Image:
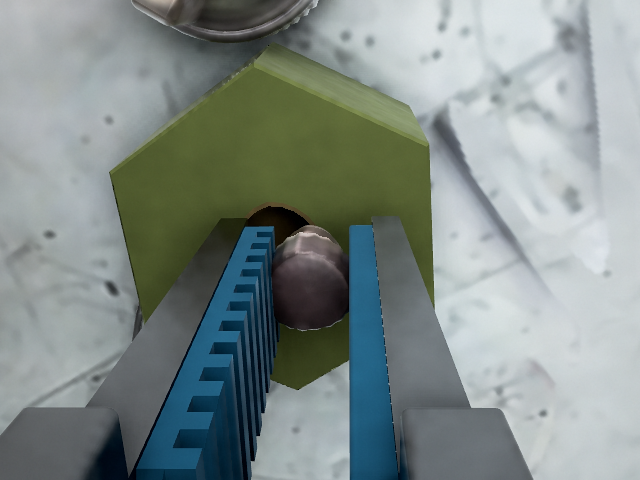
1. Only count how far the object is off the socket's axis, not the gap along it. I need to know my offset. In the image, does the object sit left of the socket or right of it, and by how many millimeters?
Right of it, 5 mm
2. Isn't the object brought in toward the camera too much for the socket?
Yes
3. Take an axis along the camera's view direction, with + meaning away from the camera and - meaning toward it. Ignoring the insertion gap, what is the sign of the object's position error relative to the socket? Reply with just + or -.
-
